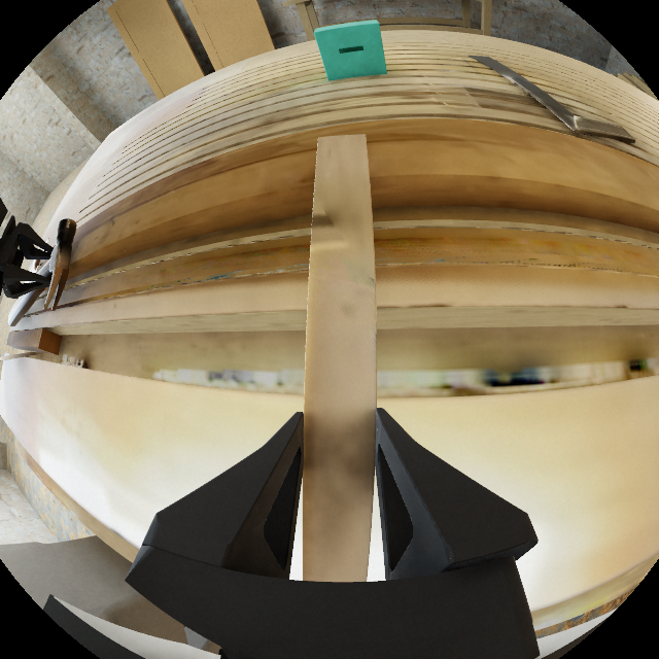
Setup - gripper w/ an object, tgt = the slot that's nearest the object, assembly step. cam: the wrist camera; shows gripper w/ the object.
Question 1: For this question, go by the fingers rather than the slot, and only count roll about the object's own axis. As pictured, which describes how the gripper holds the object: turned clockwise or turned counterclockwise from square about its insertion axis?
It's held turned counterclockwise from square.
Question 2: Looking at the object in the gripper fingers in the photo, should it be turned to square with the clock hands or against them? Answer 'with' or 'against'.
with
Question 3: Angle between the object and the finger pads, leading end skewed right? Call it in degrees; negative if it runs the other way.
+1
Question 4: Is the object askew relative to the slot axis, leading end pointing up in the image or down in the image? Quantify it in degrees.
Up, 5 degrees
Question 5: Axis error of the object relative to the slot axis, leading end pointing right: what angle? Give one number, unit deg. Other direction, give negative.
-1
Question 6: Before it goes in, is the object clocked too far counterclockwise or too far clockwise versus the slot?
clockwise
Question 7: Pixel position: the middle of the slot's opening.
(351,49)
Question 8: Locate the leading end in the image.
(342,138)
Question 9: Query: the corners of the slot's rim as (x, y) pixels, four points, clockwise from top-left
(338,49), (362,45), (363,50), (339,53)
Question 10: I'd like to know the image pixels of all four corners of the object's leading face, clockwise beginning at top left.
(318,137), (365,133), (366,139), (319,143)
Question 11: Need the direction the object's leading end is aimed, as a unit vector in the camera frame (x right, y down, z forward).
[0.02, -0.98, 0.22]
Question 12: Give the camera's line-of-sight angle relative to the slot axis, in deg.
14 degrees
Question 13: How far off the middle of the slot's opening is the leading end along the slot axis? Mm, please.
Can't tell exactly when looking along the axis: roughly 212 to 255 mm. A side view would help.
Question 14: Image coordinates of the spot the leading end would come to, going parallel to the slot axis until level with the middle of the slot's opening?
(342,49)
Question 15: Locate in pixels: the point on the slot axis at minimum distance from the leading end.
(360,139)
